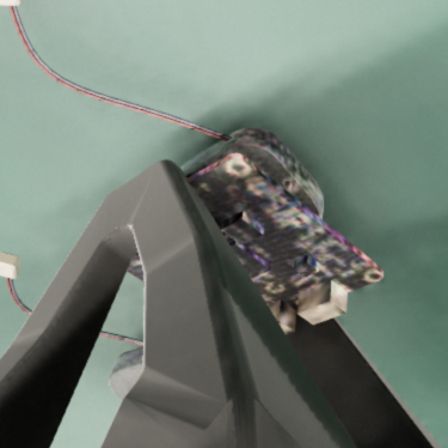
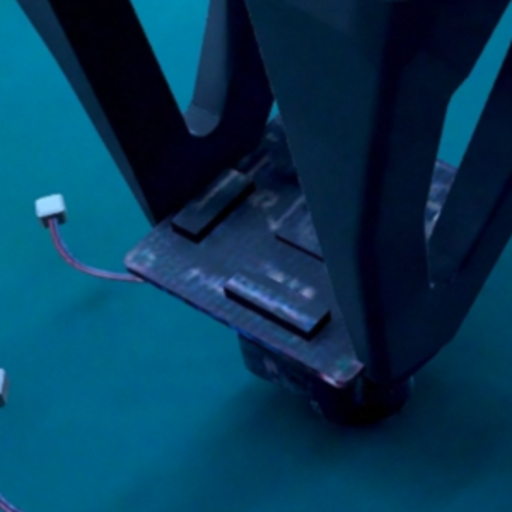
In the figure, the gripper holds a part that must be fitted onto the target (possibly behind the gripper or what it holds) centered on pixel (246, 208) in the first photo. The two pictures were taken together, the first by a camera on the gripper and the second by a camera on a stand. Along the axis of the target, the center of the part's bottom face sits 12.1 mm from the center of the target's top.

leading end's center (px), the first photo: (234, 251)
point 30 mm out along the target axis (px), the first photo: (215, 324)
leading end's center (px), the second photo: (321, 238)
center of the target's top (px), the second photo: (339, 309)
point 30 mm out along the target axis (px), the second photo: (297, 123)
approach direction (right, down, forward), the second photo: [0.16, 0.83, 0.54]
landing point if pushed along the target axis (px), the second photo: (338, 311)
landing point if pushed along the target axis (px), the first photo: (245, 209)
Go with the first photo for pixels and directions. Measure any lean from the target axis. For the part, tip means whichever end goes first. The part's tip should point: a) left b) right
b
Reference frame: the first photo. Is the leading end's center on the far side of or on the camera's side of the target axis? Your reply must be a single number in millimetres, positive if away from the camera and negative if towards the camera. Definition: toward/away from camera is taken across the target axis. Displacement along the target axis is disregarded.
0.4
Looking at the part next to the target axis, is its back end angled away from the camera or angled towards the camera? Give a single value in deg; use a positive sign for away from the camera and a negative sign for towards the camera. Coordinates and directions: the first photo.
12
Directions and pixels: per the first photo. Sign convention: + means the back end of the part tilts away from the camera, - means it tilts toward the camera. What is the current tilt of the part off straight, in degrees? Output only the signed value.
+12
